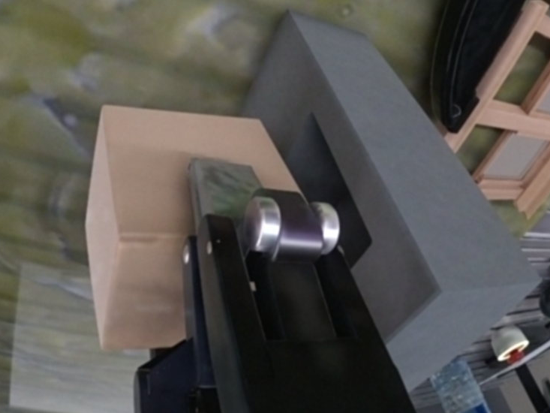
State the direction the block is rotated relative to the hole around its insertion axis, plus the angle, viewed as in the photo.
counterclockwise, 4°

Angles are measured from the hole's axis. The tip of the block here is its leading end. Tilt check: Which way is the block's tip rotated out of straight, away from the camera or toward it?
The tip is rotated 2° away from the camera.

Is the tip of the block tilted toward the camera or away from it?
away

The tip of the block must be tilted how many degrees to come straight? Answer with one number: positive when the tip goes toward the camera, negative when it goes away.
+2°

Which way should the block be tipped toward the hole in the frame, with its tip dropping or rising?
dropping

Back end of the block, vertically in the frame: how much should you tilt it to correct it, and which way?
7°, up

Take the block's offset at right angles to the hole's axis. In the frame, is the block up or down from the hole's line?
It's down from the line in the frame.

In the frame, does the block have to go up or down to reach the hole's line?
It has to go up in the frame.

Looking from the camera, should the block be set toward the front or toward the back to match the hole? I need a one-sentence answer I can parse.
It should be set toward the front.
